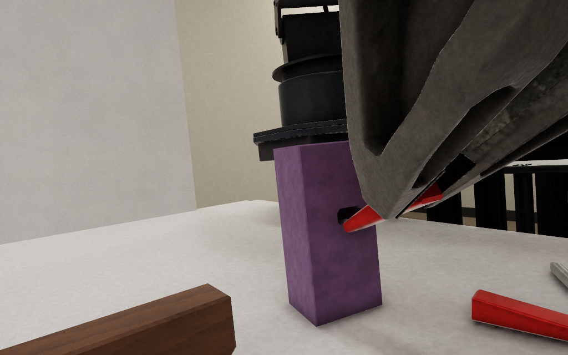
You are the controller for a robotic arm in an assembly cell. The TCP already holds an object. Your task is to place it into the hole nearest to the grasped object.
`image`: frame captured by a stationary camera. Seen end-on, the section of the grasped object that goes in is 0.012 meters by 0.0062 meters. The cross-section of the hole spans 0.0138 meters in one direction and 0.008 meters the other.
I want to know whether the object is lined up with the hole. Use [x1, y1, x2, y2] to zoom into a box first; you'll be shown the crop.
[280, 180, 400, 300]
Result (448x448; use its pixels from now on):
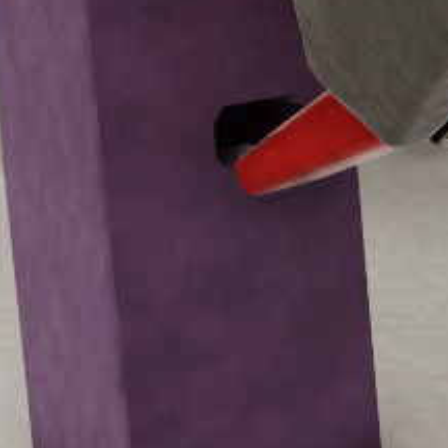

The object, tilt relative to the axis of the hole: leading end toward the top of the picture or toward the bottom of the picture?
down

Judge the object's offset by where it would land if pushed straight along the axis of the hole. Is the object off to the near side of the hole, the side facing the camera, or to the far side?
near

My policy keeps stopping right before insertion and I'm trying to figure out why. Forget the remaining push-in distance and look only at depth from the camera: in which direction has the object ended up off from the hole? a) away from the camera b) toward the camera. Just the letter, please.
b

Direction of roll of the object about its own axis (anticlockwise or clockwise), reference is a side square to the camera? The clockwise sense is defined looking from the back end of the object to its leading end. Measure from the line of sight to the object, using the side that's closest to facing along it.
clockwise

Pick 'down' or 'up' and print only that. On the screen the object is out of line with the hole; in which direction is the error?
down
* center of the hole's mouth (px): (262, 131)
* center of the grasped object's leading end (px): (273, 171)
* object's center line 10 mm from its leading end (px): (326, 142)
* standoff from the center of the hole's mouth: 12.2 mm
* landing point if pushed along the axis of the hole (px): (214, 155)
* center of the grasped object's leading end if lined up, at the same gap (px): (324, 145)
